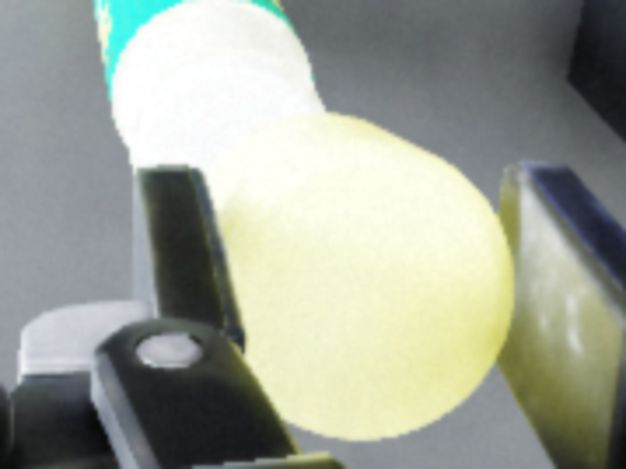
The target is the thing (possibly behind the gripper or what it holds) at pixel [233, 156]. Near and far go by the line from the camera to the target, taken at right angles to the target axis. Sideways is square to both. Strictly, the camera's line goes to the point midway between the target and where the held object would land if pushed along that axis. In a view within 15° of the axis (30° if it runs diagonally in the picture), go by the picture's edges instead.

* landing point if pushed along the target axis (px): (278, 154)

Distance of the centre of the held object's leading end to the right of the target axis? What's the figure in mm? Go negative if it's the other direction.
+5.6

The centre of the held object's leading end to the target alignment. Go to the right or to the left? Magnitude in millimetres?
left, 5.6 mm
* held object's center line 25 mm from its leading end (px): (358, 286)
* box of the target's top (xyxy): [139, 67, 327, 242]
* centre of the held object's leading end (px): (315, 244)
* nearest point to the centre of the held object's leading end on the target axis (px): (265, 247)
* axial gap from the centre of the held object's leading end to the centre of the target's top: 28.9 mm

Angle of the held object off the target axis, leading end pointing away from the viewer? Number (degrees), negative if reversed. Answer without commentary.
+14

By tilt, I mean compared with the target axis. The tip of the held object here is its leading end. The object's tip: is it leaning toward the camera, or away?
away
